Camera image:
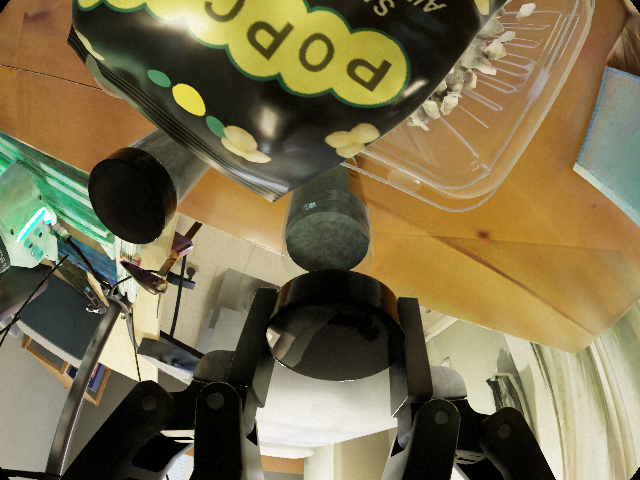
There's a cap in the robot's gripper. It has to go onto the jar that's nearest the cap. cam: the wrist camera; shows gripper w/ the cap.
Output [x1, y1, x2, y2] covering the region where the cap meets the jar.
[240, 210, 440, 410]
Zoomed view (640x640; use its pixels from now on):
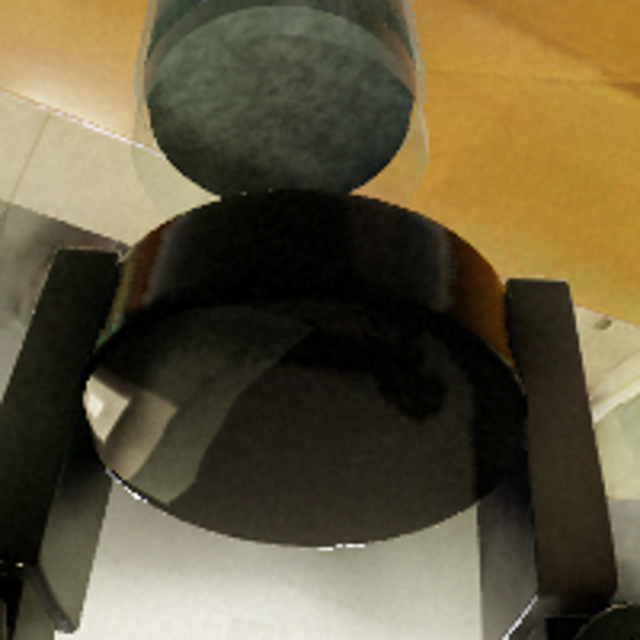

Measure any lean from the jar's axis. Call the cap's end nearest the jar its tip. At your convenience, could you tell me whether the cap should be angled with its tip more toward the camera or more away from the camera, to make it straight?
Toward

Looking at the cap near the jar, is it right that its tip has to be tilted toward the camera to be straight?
Yes

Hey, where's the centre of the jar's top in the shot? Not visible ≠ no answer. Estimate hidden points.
[279, 116]

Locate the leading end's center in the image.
[306, 348]

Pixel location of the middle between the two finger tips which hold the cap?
[308, 315]

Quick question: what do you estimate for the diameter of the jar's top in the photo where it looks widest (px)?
261

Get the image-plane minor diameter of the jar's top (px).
199

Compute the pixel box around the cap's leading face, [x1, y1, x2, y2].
[101, 187, 515, 461]

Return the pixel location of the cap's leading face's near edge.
[309, 186]

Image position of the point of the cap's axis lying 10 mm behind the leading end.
[301, 423]

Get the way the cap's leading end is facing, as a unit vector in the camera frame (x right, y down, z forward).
[0.09, -0.54, 0.84]

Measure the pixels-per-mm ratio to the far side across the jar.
5.5

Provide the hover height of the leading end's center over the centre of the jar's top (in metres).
0.038

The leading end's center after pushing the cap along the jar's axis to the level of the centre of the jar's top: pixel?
[300, 116]

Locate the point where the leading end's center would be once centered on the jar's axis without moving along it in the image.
[279, 348]

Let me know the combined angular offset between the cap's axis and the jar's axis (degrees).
7
